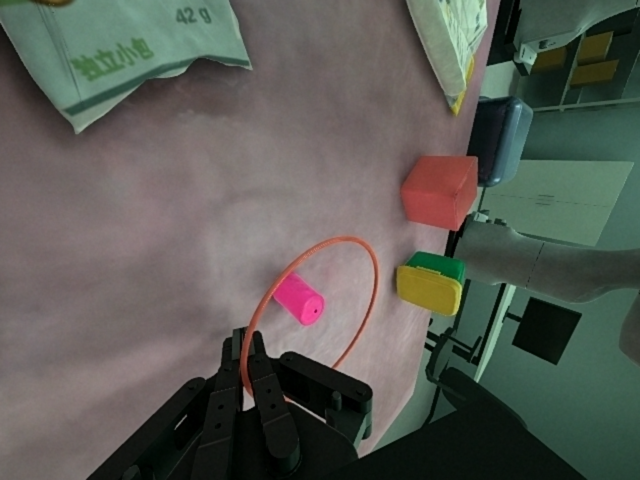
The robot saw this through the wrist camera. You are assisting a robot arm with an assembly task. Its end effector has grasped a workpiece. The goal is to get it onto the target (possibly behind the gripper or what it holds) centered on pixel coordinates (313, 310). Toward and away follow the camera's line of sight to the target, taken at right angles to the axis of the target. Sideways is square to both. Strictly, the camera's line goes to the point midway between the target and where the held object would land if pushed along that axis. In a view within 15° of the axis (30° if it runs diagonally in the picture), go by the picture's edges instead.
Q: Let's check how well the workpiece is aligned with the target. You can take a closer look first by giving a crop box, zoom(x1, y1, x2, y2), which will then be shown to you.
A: zoom(170, 180, 420, 430)
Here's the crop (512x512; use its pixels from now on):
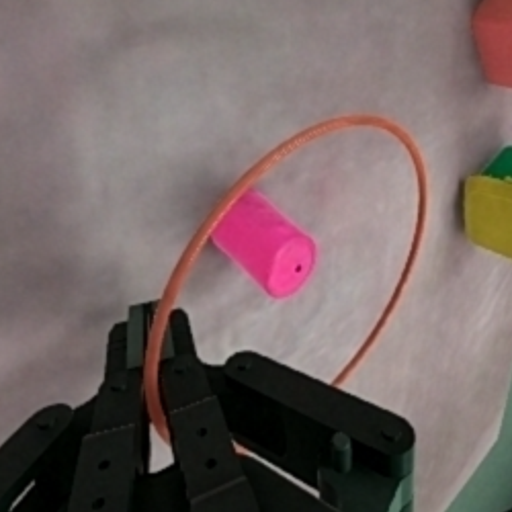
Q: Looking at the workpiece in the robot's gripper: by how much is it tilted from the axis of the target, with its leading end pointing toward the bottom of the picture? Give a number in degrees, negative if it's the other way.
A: -1
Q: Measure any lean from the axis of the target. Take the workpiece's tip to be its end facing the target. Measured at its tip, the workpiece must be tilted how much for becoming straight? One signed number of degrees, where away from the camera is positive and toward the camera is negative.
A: +2°
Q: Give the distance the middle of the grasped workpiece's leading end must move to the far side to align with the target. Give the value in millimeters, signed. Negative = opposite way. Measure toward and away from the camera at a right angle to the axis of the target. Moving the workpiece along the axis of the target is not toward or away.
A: -8.1
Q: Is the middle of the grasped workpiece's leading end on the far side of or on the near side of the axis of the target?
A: Far side
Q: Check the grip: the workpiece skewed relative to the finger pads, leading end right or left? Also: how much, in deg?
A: Unclear from this view: probably between 31° left and 21° right. I'd look again from closer, or from another side.
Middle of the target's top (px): (292, 267)
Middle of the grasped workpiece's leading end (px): (315, 284)
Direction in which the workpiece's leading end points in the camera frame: [-0.68, -0.31, 0.67]
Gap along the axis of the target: 7.9 mm
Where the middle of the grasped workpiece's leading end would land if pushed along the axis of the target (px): (302, 275)
